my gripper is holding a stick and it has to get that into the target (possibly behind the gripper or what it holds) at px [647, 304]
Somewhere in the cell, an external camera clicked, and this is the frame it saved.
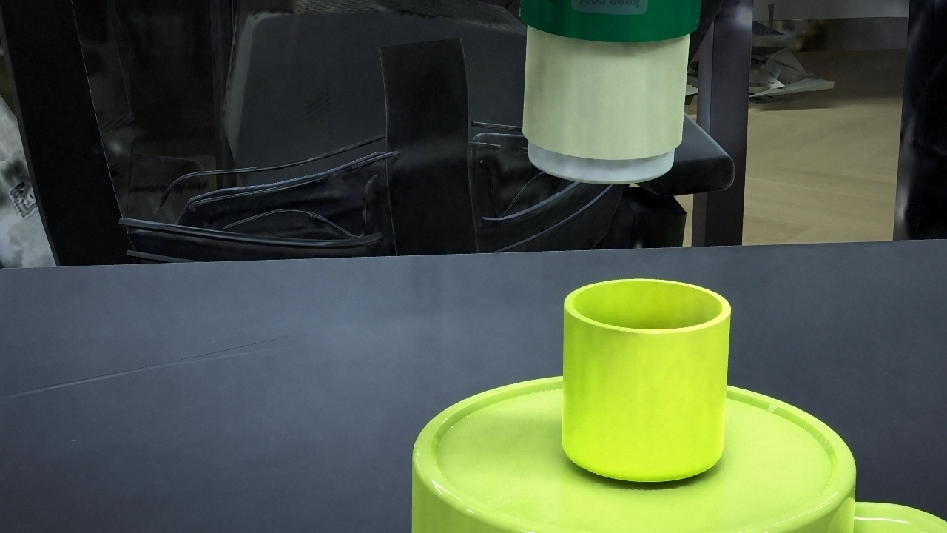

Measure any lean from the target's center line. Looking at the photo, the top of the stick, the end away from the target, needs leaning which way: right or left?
left
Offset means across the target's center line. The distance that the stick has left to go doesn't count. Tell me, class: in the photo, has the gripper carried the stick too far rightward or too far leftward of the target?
It has carried it too far leftward.
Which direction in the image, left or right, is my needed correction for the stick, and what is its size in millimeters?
Right, 9 mm
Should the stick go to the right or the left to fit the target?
It should go to the right.
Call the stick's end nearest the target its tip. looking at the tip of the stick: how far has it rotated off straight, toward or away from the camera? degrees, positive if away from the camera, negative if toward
+4°
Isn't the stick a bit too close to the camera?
Yes
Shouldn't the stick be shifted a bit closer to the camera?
No
